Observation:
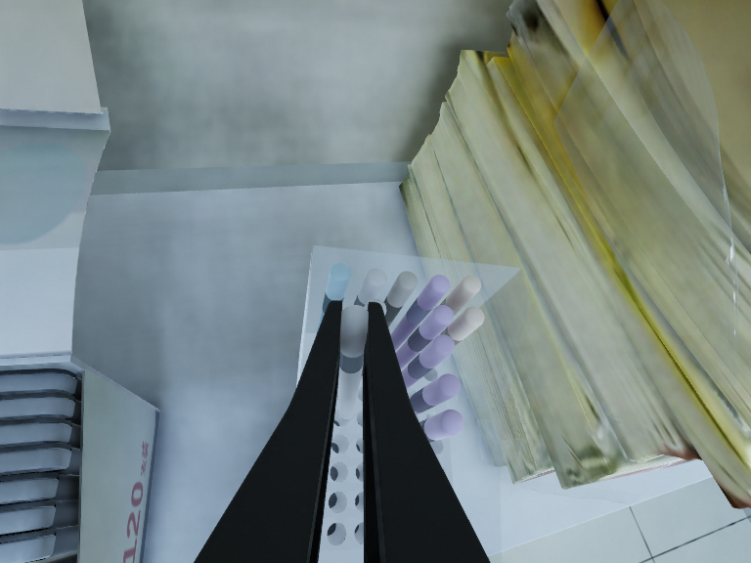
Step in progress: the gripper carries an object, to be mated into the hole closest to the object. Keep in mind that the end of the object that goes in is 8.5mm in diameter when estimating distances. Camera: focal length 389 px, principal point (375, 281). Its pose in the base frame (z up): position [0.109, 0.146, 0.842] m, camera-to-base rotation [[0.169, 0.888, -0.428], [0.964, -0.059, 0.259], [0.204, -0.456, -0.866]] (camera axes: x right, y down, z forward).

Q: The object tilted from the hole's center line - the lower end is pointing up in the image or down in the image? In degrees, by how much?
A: 0 degrees
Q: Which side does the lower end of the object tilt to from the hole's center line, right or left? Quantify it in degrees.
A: 7 degrees right
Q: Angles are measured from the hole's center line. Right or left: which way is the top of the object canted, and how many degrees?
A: Left, 7 degrees
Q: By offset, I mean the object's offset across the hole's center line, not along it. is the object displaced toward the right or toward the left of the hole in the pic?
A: toward the right
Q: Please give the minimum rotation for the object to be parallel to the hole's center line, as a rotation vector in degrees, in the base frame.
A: [-7, 2, 0]
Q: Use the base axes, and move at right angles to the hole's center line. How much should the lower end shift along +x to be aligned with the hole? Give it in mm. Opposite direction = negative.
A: 2.4
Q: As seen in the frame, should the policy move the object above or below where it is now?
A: Below
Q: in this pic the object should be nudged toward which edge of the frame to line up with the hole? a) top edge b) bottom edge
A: b
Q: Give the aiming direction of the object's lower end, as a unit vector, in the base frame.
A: [0.03, 0.12, -0.99]
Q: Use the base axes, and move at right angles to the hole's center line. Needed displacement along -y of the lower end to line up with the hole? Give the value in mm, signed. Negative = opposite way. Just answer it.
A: 3.2
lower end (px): (346, 411)
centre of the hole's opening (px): (341, 417)
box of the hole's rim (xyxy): [332, 408, 349, 426]
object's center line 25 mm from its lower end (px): (347, 403)
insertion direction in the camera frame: [-0.20, 0.46, 0.87]
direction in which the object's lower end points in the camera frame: [-0.08, 0.47, 0.88]
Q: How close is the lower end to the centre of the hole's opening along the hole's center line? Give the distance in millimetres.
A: Unclear when looking along the axis: probably 0 to 11 mm. A side view would help.
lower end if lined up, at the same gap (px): (341, 417)
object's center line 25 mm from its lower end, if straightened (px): (353, 403)
